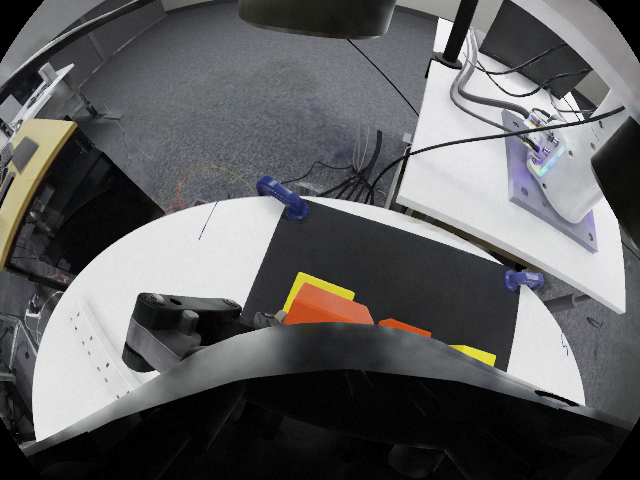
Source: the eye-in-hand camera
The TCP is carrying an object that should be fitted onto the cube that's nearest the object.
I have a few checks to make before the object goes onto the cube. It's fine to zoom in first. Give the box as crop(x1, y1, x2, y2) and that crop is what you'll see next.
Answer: crop(240, 240, 450, 450)
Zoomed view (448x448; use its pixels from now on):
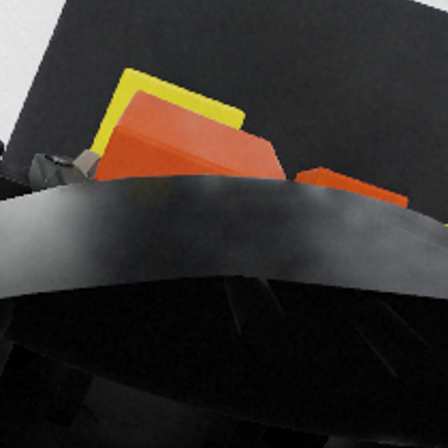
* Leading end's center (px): (177, 178)
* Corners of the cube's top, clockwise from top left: (125, 65), (246, 111), (199, 234), (74, 184)
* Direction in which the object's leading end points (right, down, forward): [0.06, -0.03, 1.00]
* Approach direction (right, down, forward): [0.02, 0.36, 0.93]
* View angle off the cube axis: 5 deg
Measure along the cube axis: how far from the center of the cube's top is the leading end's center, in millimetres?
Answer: Hard to tell when looking along the axis: roughly 0 to 19 mm. A side view would settle it.
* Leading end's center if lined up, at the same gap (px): (160, 146)
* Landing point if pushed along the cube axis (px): (177, 179)
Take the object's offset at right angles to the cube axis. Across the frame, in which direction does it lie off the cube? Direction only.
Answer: right
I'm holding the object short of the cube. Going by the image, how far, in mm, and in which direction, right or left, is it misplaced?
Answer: 6.0 mm, right
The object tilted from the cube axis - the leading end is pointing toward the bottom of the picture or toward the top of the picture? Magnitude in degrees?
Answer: Unclear from this view: probably between 54 deg up and 15 deg up. A closer look or another angle would help.
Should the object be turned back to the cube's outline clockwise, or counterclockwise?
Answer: counterclockwise
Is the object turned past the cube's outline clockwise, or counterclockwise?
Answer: clockwise
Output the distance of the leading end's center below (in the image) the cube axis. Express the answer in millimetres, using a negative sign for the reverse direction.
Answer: +11.4
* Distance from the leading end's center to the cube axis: 12.9 mm
